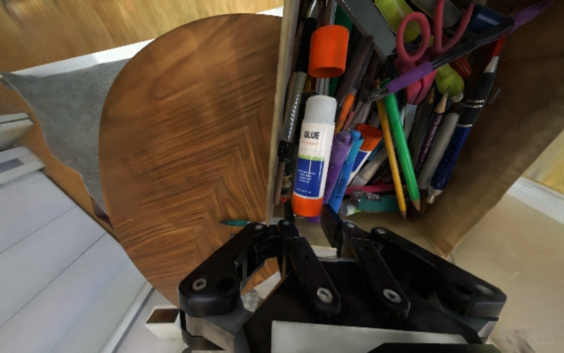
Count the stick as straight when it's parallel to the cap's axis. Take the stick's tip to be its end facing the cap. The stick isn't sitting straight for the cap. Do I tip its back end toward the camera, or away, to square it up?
Away

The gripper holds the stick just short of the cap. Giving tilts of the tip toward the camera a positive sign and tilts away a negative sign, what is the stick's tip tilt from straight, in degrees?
-3°

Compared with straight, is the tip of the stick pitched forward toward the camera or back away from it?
The tip is pitched back away from the camera.

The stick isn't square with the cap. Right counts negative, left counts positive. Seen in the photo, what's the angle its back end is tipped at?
3°

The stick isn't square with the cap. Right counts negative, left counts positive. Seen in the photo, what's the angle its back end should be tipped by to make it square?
-3°

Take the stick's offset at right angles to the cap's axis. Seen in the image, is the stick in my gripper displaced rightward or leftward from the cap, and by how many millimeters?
Leftward, 1.6 mm
